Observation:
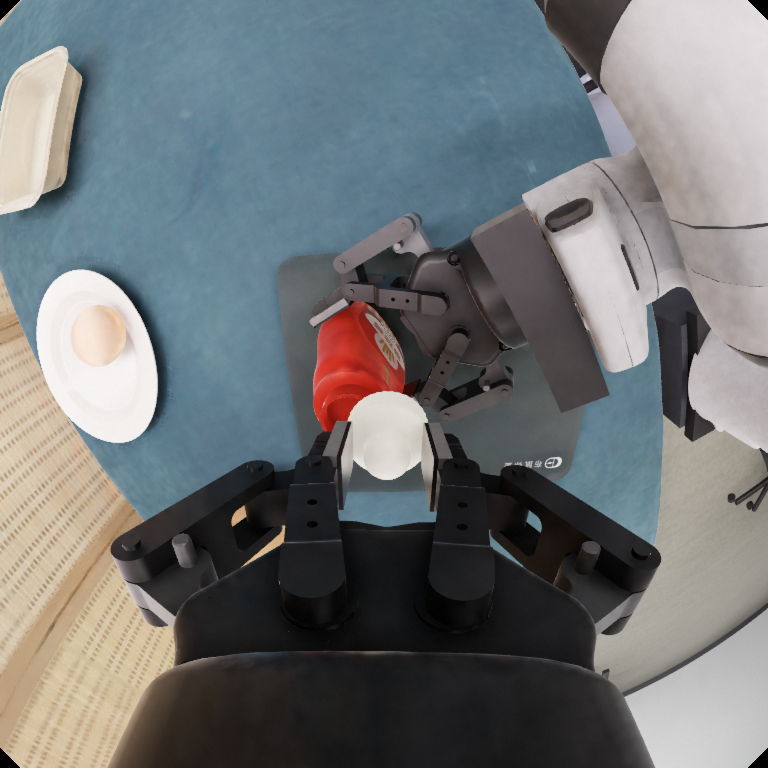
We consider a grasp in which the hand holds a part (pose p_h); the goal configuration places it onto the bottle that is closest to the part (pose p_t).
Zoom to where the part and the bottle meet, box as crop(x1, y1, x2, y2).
crop(330, 330, 550, 550)
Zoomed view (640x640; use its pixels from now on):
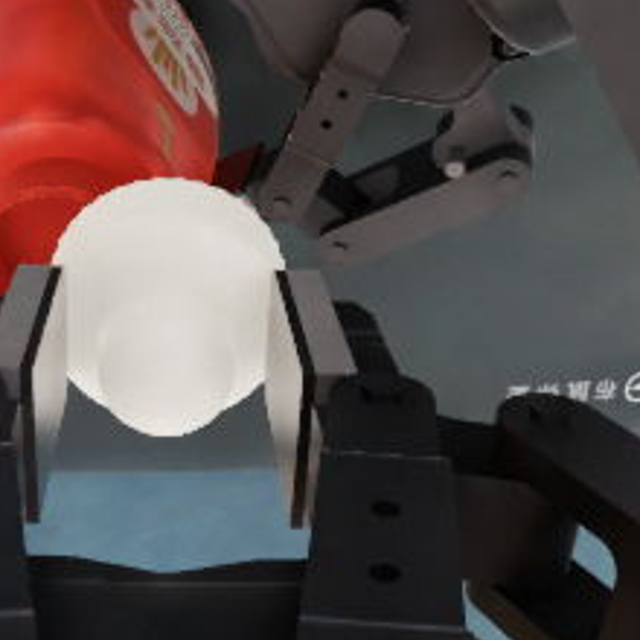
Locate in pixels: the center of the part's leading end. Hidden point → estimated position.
(167, 284)
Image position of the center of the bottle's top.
(56, 263)
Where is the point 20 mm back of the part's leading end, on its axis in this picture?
(166, 351)
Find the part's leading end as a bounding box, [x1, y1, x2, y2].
[50, 177, 285, 380]
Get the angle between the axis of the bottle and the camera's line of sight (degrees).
29
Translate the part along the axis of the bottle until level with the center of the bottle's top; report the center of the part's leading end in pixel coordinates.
(168, 257)
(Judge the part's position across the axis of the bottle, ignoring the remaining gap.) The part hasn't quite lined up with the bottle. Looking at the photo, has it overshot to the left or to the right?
It has overshot to the right.
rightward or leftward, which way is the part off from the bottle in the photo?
rightward
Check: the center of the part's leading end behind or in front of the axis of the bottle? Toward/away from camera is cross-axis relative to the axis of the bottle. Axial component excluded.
In front
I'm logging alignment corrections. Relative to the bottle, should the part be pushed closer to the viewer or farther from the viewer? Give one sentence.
It should be pushed farther from the viewer.
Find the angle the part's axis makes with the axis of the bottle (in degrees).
0
